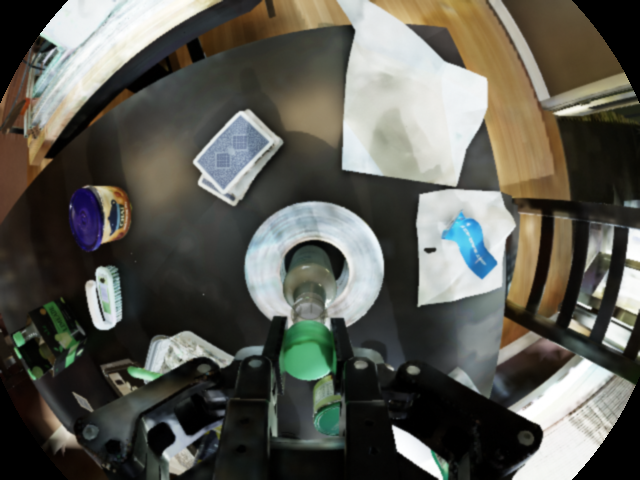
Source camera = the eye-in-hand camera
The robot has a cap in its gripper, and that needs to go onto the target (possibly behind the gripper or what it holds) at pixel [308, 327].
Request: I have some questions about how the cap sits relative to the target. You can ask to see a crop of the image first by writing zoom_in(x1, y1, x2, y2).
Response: zoom_in(260, 280, 360, 380)
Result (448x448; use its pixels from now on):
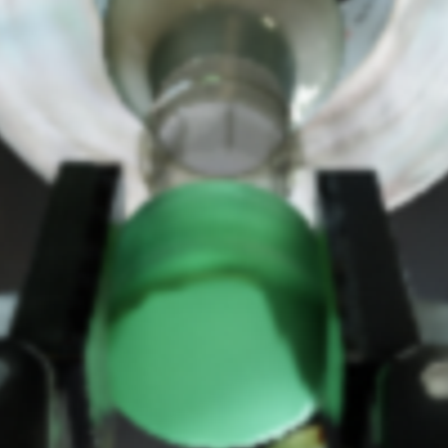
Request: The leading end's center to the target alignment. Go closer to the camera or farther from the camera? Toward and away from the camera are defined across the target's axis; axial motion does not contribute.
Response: farther
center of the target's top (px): [218, 210]
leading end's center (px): [217, 270]
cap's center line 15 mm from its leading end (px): [217, 347]
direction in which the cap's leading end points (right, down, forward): [-0.04, -0.17, 0.98]
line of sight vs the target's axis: 30°
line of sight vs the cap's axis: 34°
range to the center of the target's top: 15.3 cm
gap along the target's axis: 24.5 mm
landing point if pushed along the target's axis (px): [220, 174]
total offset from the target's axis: 5.8 mm
